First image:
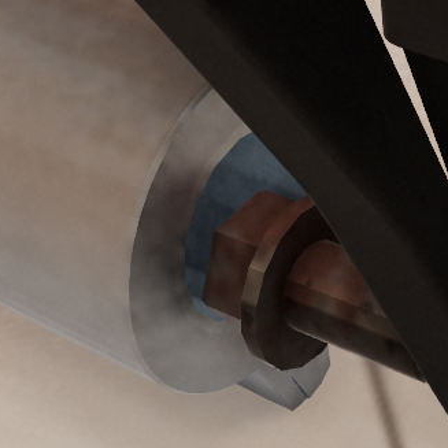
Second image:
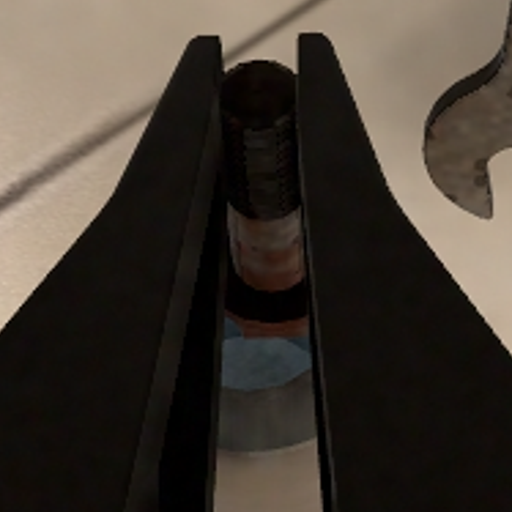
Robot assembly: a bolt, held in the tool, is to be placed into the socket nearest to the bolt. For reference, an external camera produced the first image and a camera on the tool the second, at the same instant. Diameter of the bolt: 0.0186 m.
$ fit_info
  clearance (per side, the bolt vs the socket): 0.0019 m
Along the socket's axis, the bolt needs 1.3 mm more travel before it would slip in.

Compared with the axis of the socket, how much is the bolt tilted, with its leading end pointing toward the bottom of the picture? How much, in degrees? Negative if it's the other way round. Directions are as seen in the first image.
1
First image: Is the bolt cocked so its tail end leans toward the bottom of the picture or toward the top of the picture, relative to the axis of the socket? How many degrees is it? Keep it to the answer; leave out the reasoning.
1° up
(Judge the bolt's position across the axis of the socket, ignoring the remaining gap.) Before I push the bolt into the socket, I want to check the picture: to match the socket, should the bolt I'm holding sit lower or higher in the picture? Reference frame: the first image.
higher
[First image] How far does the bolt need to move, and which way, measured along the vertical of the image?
3.9 mm toward the top
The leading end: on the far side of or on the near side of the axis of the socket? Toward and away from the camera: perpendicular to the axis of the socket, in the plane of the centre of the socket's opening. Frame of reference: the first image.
Near side
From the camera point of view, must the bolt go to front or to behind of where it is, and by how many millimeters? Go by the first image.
To behind, 0.9 mm
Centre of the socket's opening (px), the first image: (253, 223)
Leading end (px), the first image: (244, 258)
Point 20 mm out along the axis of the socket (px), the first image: (405, 285)
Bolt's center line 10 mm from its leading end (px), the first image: (319, 288)
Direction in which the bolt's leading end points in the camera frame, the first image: [-0.78, -0.28, 0.56]
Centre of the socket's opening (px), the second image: (248, 312)
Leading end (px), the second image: (274, 294)
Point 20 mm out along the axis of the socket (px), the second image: (242, 226)
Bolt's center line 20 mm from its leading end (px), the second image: (267, 209)
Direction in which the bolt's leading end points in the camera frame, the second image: [0.11, 0.64, 0.76]
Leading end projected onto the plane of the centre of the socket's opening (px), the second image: (274, 299)
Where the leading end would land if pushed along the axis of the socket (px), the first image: (235, 254)
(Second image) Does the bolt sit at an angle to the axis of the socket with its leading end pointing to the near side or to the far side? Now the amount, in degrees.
1° to the far side
